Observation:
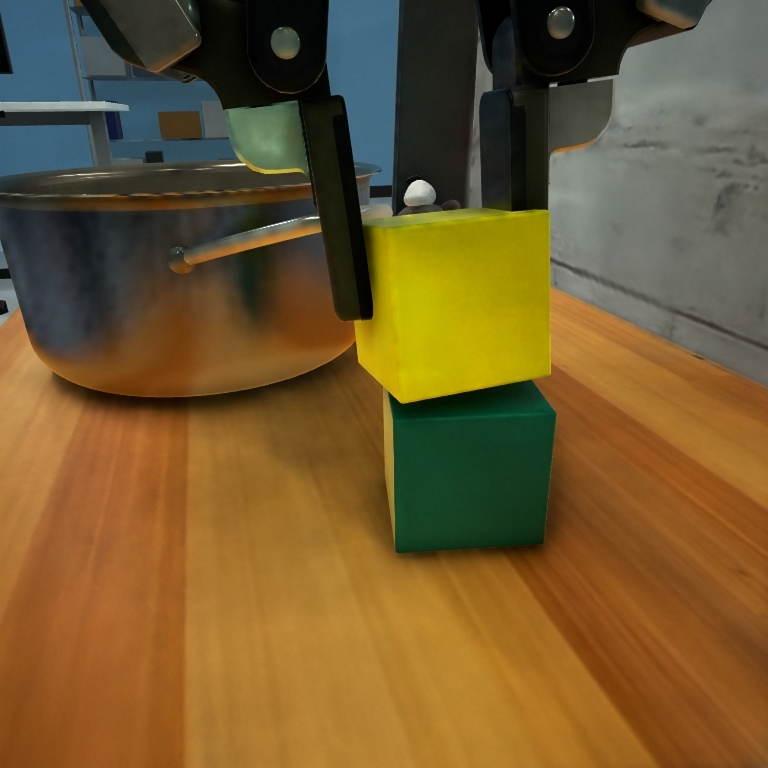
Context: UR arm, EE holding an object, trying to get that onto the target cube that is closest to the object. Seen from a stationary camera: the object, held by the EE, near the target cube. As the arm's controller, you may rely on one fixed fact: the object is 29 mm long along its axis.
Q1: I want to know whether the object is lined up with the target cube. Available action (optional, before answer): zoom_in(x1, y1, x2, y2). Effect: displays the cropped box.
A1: zoom_in(330, 140, 670, 480)
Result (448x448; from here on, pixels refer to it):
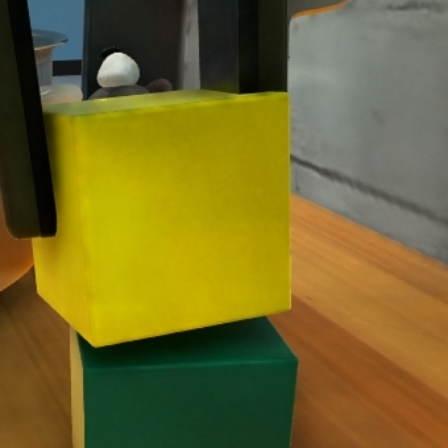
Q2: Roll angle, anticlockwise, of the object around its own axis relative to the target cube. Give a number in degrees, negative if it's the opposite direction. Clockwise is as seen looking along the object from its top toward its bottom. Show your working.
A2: Across its bottom, its midline runs from (61, 319) to (242, 287)
Matched to the target cube, that would run from (58, 312) to (250, 292)
So it's rolled about 13° anticlockwise
Answer: 13
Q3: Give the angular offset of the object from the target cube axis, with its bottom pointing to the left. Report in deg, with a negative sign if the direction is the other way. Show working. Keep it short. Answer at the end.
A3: Bottom at (154, 302)
20 mm back along its center line: (146, 167)
If it were straight, that would be at (157, 169)
The difference has a component of 11.1 px to the left
At about 7.17 px/mm, that's 11.1 / 7.17 = 1.5 mm
Its top leans asin(1.5 / 20) = 4° that way, so its bottom points to the right
Answer: -4
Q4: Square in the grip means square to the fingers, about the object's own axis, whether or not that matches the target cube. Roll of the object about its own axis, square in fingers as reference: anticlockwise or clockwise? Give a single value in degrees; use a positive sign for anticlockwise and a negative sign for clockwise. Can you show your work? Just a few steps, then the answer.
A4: Across its bottom, its midline runs from (61, 319) to (242, 287)
Square in the fingers, that would run from (58, 313) to (249, 291)
So it's rolled about 11° anticlockwise
Answer: 11
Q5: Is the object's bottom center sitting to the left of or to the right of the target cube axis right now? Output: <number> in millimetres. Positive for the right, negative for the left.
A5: -2.7
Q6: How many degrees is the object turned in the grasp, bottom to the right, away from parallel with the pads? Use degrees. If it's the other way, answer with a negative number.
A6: 1
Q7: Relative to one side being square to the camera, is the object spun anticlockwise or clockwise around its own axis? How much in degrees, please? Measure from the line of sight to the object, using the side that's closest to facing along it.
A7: Anticlockwise, 21 degrees
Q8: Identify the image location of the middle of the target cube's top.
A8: (172, 320)
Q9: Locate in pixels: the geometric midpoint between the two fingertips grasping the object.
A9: (134, 214)
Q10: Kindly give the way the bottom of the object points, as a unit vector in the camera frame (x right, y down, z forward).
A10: [0.09, 0.95, 0.31]
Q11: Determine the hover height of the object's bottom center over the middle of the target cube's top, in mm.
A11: 2.8 mm
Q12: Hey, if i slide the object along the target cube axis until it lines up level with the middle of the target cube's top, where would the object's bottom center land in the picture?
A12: (154, 319)
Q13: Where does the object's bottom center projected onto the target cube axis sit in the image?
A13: (173, 303)
